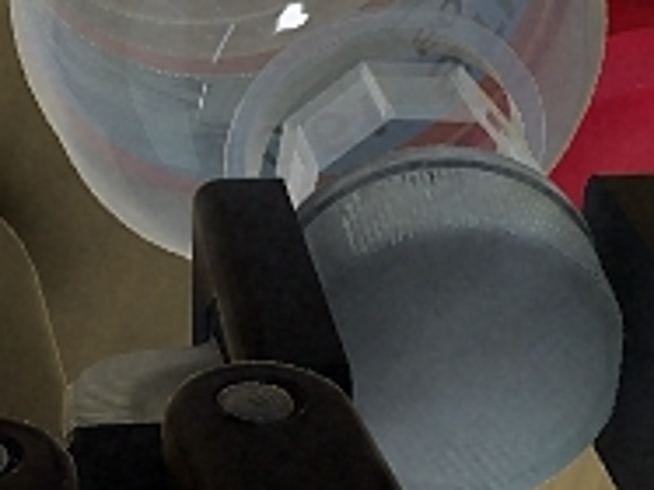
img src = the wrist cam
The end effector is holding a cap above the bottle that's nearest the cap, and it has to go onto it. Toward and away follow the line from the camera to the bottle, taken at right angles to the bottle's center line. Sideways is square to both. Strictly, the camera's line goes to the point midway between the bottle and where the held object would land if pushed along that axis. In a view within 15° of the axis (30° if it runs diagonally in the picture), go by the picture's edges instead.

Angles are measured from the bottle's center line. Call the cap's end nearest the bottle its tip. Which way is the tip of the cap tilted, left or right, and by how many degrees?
Right, 3.5 degrees

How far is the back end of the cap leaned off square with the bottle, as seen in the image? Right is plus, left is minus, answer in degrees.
-3.5°

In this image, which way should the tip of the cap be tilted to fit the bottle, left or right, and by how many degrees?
Left, 3.5 degrees

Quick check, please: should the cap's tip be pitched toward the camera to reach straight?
Yes

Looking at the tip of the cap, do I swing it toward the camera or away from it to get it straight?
Toward

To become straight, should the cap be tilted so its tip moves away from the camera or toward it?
It should be tilted so its tip moves toward the camera.

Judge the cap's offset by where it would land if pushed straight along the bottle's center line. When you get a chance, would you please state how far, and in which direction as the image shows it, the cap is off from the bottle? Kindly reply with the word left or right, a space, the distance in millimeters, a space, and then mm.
left 2.3 mm
